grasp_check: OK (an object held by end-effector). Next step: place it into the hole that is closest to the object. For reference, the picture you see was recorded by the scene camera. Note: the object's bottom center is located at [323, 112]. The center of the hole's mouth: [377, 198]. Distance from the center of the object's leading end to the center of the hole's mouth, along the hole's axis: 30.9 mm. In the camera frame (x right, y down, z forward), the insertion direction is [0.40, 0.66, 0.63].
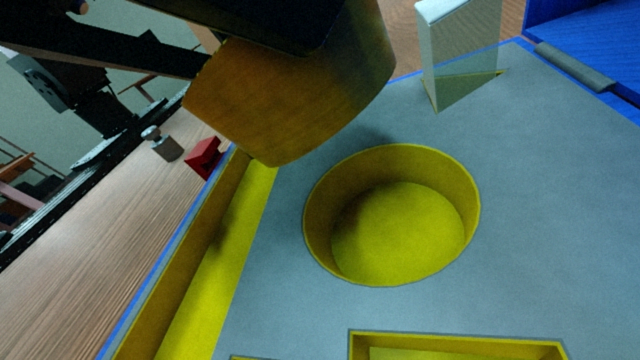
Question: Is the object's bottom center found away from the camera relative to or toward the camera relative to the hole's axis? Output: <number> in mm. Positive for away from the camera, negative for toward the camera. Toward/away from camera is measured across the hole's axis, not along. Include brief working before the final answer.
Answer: Bottom at [323, 112], hole at [377, 198]
Gap along the axis ≈ 30.9 mm
Pushed straight in, it lands at [353, 176]
Its miss has a component of 28.7 px away from the camera
Scale that way ≈ 1.91 px/mm
Offset = 28.7 / 1.91 = 15.0 mm
Answer: 15.0
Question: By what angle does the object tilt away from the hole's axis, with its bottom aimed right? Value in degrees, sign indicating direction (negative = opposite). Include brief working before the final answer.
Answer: Bottom at [323, 112]
20 mm back along its center line: [280, 55]
If it were straight, that would be at [293, 47]
The difference has a component of 16.2 px left
At about 3.69 px/mm, that's 16.2 / 3.69 = 4.4 mm
Its upper end leans asin(4.4 / 20) = 13° that way, so its bottom points right
Answer: 13
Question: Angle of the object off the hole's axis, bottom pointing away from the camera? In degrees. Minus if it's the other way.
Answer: -11
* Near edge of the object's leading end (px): [327, 142]
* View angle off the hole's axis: 40°
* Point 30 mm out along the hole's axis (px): [350, 129]
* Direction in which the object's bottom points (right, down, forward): [0.61, 0.67, 0.43]
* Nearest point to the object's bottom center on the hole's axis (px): [349, 127]
